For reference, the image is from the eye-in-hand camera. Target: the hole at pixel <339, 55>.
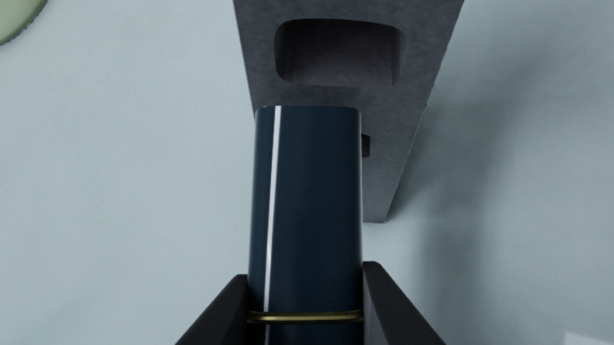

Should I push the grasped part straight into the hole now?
No. Swing the grasped part's back end 4 degrees left and 14 degrees closer to the camera, pivoting on its leading end. Move the grasped part 5.3 mm right and 13.3 mm closer to the camera. Then push it straight in.
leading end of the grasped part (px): (308, 115)
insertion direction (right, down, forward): [0.04, -0.83, 0.55]
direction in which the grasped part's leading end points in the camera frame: [0.00, -0.95, 0.33]
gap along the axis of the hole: 6.1 mm
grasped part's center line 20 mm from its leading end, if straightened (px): (300, 211)
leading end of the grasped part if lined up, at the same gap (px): (338, 83)
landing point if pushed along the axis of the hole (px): (310, 89)
